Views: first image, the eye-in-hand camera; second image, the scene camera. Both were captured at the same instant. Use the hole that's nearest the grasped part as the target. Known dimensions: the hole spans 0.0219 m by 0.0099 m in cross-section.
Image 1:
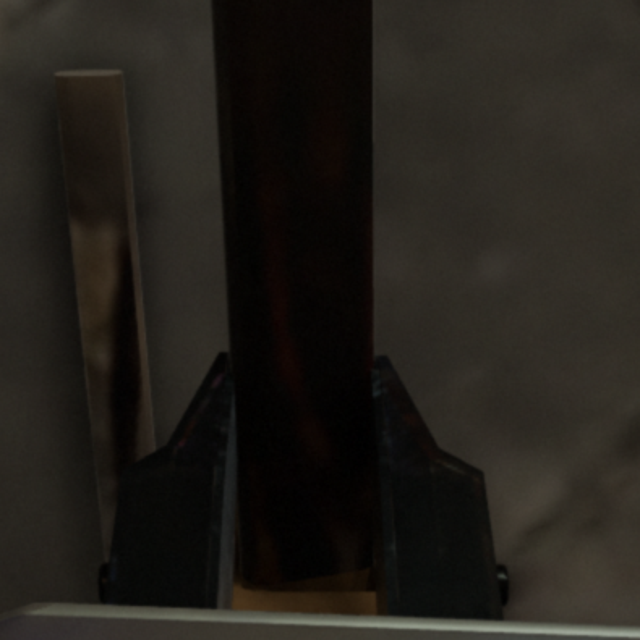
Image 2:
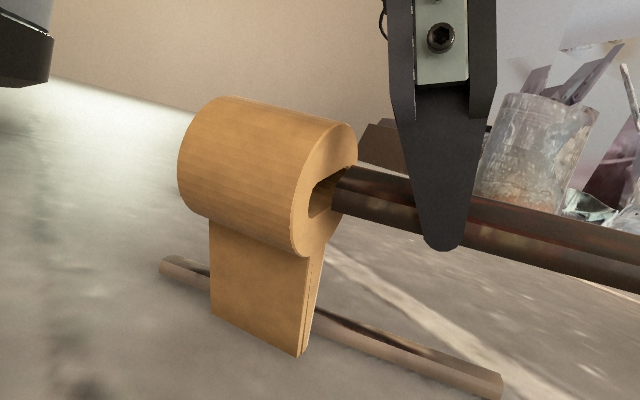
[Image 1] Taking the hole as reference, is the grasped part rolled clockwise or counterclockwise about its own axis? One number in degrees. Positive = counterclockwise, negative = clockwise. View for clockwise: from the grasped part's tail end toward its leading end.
1
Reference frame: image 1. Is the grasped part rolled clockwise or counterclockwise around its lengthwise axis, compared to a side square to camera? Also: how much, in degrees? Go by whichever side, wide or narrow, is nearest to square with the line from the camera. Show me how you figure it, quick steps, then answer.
Across its leading end, its midline runs from (242, 576) to (372, 555)
Square to the camera, that would run from (240, 567) to (375, 564)
So it's rolled about 16° counterclockwise
So: Counterclockwise, 16 degrees
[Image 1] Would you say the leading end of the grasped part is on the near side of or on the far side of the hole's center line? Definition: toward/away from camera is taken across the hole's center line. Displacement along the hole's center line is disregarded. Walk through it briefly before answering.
Image 1: leading end at (308, 565), hole at (316, 575)
Image 2: leading end at (342, 186), hole at (328, 192)
Let g be the gap along the axis, d the offset away from image 1's camera, and s the offset to the right in image 1
s ≈ -1.4 mm
In image 1 it looks 1.3 mm out along the axis: 0.89 g + 0.45 d = 1.3
In image 2 it looks -2.6 mm across the axis (down is positive): 1.0 d + 0.06 s = -2.6
Solving: g = 2.7 mm, d = -2.5 mm
So: Near side
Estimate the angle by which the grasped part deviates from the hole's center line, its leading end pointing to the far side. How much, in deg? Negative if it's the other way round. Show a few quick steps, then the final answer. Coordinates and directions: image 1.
If it were straight, the grasped part would be seen about 63° from end-on
It's seen about 61° from end-on
Its tail end leans 63 - 61 = 2° to the near side, so its leading end points to the far side
So: 2
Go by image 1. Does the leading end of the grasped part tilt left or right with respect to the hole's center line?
Right
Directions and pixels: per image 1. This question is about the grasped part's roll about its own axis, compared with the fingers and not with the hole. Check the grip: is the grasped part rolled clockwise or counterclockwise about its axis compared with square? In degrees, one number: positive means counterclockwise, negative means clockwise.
17
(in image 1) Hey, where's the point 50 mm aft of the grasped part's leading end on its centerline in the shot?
(299, 230)
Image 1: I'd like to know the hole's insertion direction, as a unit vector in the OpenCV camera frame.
[-0.15, 0.89, 0.43]
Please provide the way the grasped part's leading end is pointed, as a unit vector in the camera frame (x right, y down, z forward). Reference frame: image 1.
[0.02, 0.88, 0.47]
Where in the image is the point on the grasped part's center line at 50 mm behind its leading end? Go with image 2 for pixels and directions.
(543, 238)
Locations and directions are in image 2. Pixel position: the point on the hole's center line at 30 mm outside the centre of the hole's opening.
(440, 228)
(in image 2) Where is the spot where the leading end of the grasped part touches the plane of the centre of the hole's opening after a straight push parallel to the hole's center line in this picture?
(333, 183)
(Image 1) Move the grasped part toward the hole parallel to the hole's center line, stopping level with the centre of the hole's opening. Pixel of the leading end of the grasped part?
(305, 581)
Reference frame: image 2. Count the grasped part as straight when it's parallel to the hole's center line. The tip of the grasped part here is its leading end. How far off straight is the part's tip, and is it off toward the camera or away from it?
10°, toward the camera
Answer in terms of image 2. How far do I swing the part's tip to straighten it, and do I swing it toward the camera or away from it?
10°, away from the camera
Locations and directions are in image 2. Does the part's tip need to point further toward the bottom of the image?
No
